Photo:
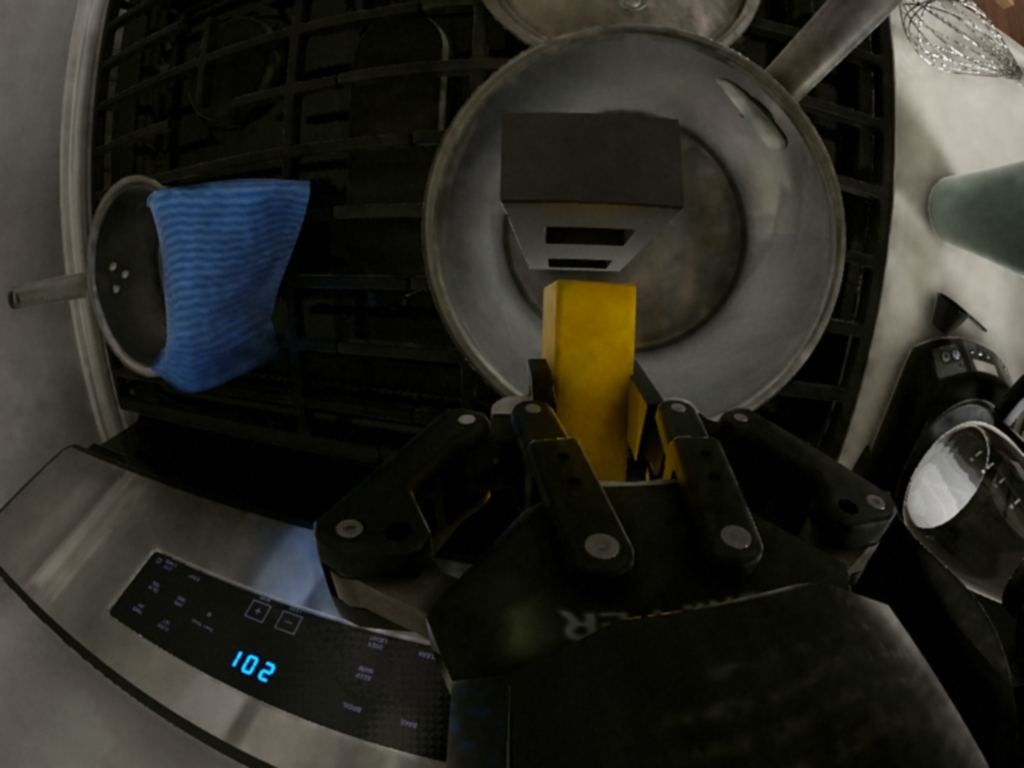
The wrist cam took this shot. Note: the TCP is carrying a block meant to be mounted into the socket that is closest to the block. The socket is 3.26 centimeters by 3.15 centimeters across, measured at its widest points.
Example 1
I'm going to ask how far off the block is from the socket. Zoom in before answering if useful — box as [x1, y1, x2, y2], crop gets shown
[370, 200, 730, 560]
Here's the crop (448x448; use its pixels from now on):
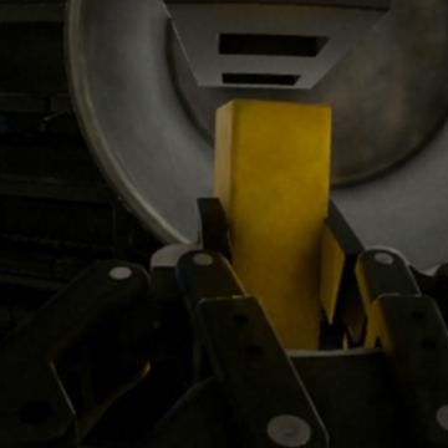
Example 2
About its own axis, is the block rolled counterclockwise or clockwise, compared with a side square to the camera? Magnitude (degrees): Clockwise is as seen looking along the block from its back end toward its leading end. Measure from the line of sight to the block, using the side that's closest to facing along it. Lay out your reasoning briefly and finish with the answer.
Across its leading end, its midline runs from (223, 103) to (316, 109)
Square to the camera, that would run from (222, 105) to (318, 108)
So it's rolled about 15° clockwise
Final answer: clockwise, 15°
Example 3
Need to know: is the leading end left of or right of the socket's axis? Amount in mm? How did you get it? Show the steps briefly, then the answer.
Leading end at (270, 106), socket at (270, 45)
Gap along the axis ≈ 19.8 mm
Pushed straight in, it lands at (271, 40)
Its miss has a component of 0.7 px right
Scale that way ≈ 3.32 px/mm
Offset = 0.7 / 3.32 = 0.2 mm
Final answer: right, 0.2 mm
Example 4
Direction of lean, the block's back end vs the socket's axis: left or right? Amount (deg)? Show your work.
Leading end at (270, 106)
50 mm back along its center line: (264, 276)
If it were straight, that would be at (265, 276)
The difference has a component of 1.6 px left
At about 3.37 px/mm, that's 1.6 / 3.37 = 0.5 mm
Its back end leans asin(0.5 / 50) = 1° that way, so its leading end points right
Final answer: left, 1°
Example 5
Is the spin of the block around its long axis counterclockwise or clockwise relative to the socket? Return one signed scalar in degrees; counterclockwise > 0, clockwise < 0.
-11
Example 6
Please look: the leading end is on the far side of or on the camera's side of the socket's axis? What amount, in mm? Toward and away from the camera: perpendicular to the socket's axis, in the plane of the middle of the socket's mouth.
camera's side, 7.6 mm
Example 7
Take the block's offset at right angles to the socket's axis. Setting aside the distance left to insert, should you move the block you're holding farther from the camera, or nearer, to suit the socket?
Farther
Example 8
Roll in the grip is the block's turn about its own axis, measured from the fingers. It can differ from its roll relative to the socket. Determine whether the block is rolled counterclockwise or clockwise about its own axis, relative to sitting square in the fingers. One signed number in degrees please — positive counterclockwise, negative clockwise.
-4
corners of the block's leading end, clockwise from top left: (215, 108), (232, 97), (332, 104), (301, 113)
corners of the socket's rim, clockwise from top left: (215, 33), (331, 36), (315, 57), (218, 54)
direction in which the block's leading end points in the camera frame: [0.03, -0.99, -0.10]
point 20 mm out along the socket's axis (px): (269, 109)
